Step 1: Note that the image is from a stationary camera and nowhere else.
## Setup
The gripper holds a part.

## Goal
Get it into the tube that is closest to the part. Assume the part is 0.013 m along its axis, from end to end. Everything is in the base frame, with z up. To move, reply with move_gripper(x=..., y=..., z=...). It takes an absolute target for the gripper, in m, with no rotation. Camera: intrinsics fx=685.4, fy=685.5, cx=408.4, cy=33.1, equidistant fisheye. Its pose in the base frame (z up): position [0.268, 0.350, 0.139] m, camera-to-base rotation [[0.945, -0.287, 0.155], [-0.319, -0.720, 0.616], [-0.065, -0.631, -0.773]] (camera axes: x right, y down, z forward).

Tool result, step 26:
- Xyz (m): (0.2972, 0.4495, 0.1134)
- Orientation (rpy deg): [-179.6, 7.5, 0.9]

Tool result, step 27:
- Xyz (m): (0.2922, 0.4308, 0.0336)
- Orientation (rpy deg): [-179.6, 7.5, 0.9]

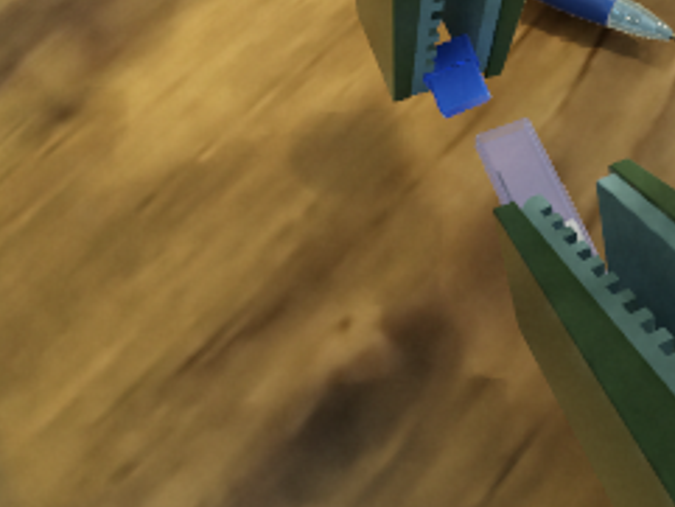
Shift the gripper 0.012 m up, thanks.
move_gripper(x=0.2922, y=0.4308, z=0.0456)
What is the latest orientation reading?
[-179.6, 7.5, 0.9]
